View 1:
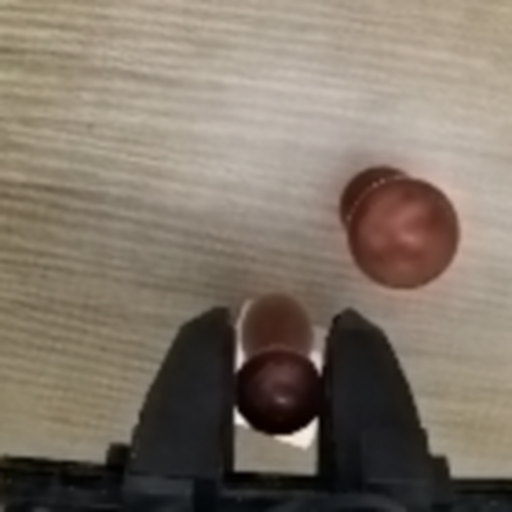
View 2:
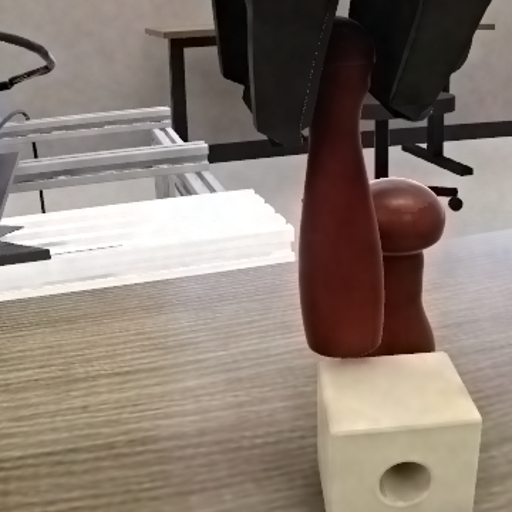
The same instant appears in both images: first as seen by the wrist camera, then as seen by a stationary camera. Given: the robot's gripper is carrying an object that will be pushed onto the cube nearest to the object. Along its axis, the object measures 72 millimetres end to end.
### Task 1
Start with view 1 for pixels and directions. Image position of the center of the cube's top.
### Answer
(278, 389)
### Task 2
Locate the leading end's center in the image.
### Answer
(276, 320)
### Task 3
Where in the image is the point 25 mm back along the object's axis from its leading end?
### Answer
(277, 343)
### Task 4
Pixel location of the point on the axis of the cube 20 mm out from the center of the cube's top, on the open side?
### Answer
(279, 416)
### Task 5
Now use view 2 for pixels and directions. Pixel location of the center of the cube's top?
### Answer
(394, 386)
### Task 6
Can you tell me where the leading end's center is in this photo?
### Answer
(344, 343)
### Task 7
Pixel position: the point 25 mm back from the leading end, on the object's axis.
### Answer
(339, 238)
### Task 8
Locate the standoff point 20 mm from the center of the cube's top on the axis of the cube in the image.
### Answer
(396, 298)
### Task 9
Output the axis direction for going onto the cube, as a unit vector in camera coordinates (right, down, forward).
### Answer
[0.00, 0.95, 0.30]
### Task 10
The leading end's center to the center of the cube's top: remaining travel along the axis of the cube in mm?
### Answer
1 mm
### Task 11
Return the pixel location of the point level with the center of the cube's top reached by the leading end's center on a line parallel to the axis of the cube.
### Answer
(344, 347)
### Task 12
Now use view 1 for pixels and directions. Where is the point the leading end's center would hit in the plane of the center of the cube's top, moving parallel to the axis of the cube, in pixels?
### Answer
(276, 319)
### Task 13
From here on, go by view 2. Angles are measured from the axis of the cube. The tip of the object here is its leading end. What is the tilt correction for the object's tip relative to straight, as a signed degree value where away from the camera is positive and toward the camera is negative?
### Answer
+2.1°
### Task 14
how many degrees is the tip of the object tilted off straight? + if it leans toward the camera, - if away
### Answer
+2.1°
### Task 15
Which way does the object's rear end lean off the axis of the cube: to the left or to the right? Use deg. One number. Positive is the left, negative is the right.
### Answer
1.9
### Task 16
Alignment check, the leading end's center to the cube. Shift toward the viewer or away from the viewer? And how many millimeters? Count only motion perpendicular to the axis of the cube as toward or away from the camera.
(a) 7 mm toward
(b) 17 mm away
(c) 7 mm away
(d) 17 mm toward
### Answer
d
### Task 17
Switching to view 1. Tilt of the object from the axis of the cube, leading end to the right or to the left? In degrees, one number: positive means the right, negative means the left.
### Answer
0.4
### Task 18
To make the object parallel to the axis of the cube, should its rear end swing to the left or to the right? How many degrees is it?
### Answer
0.4 degrees right
